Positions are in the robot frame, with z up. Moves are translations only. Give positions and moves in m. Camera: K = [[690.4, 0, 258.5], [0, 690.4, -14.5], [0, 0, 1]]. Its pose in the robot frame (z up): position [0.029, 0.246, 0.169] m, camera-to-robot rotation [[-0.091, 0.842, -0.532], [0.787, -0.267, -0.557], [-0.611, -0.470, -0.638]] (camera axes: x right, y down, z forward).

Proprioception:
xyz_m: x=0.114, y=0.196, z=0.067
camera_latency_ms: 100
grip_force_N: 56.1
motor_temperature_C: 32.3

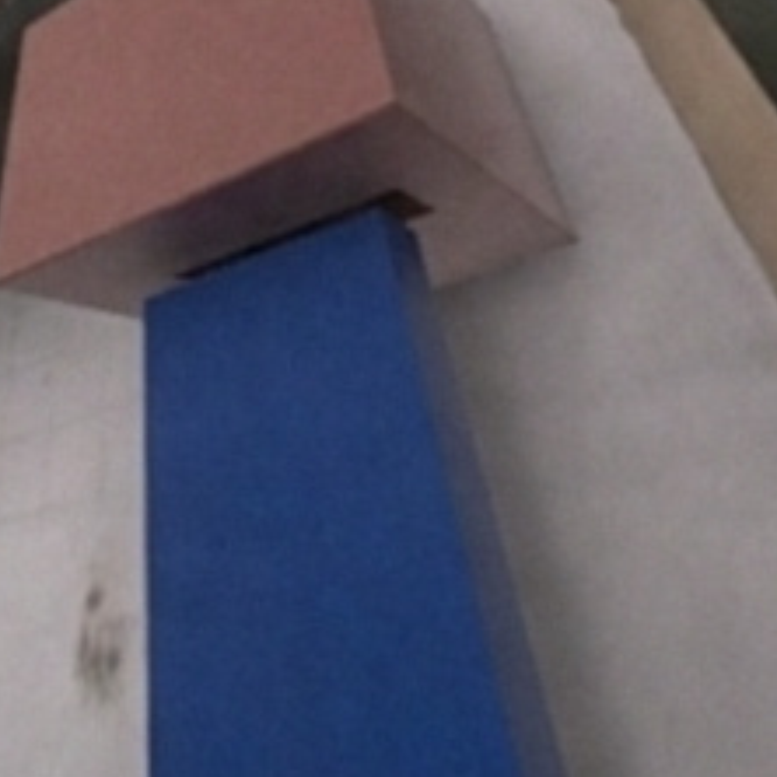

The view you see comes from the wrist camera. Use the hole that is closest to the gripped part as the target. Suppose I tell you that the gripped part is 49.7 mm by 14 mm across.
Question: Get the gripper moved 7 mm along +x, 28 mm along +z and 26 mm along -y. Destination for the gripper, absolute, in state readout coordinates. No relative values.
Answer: x=0.121, y=0.170, z=0.095
